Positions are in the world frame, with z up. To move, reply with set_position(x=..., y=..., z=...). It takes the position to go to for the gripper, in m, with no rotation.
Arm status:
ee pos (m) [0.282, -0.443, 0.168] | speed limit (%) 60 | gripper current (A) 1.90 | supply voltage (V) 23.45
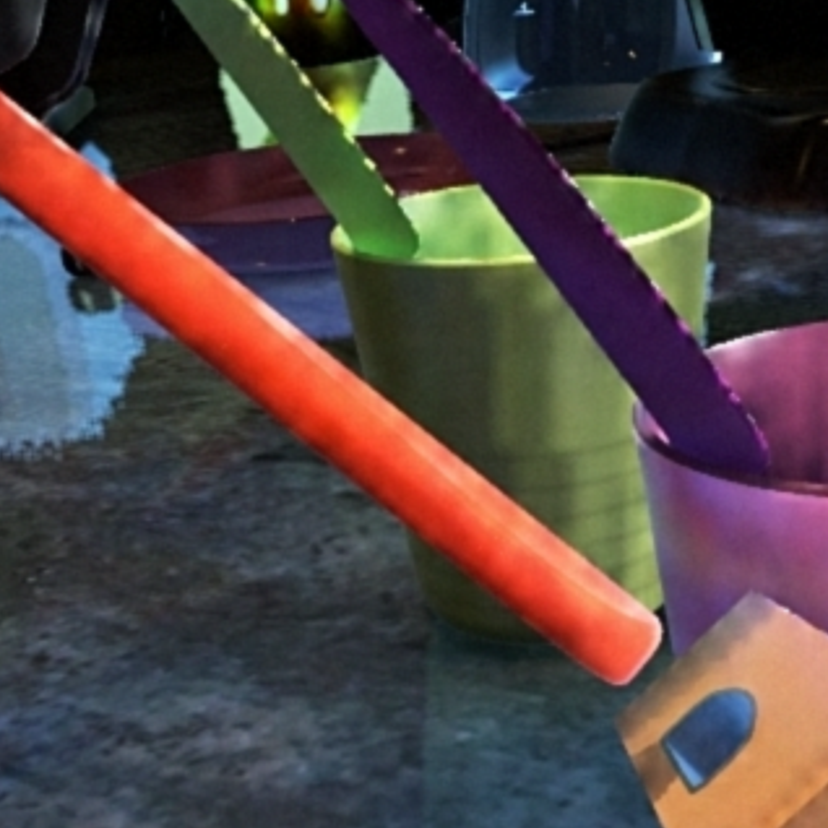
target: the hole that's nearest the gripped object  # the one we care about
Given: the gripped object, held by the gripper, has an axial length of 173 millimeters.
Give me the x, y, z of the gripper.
[0.282, -0.443, 0.168]
